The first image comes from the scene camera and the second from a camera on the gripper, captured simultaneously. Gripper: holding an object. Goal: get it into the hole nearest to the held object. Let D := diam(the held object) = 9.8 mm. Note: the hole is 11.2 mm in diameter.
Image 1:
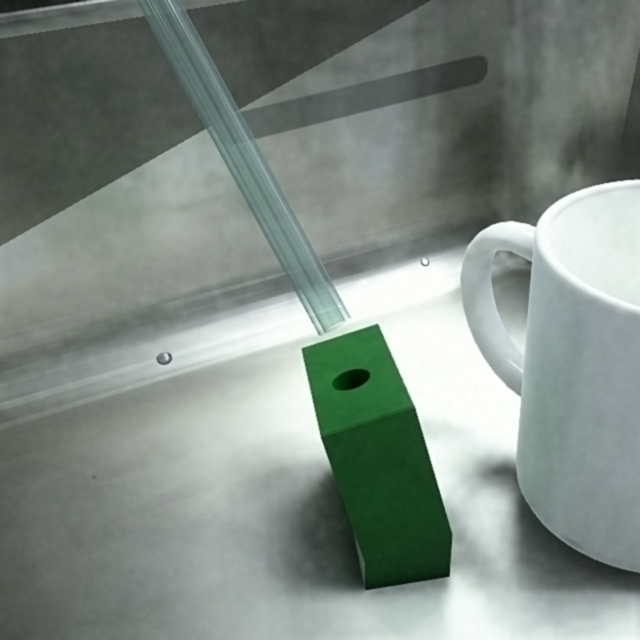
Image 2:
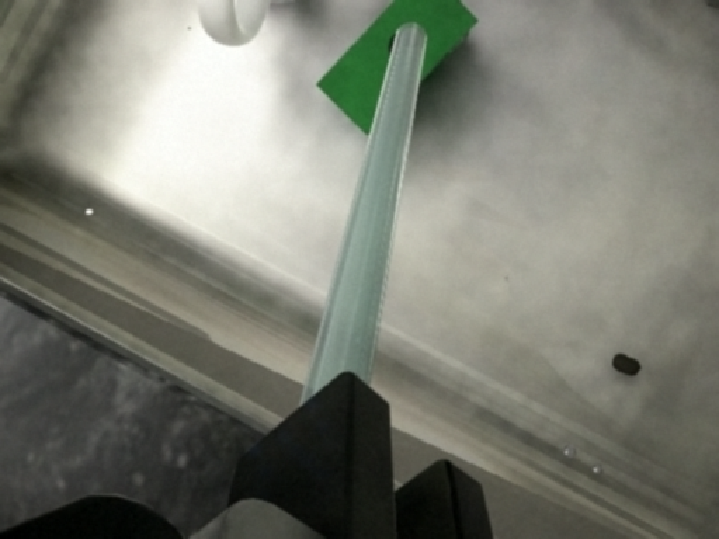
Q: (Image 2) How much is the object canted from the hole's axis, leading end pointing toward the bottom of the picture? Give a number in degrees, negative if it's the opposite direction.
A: -19

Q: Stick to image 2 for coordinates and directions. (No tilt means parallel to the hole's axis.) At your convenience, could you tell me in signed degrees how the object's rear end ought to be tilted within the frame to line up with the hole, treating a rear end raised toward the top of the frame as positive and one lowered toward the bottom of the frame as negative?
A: +19°

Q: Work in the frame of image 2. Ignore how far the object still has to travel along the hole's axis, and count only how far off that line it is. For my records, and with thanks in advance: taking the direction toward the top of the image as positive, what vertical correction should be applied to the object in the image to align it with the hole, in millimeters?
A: -3 mm

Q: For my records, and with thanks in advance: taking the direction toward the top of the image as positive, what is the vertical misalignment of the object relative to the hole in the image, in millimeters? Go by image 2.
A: +3 mm

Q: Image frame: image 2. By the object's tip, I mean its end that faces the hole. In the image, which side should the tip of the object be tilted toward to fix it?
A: Left

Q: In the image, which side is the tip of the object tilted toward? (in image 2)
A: Right
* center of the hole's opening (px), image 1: [351, 379]
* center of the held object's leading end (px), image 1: [335, 326]
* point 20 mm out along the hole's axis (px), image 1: [331, 318]
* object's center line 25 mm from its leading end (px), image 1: [291, 245]
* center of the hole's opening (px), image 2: [404, 47]
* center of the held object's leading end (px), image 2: [411, 37]
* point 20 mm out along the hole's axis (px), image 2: [403, 47]
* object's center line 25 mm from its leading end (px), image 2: [405, 64]
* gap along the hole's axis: 19 mm
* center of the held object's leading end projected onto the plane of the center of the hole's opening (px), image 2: [411, 39]
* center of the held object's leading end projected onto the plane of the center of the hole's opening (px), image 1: [354, 385]
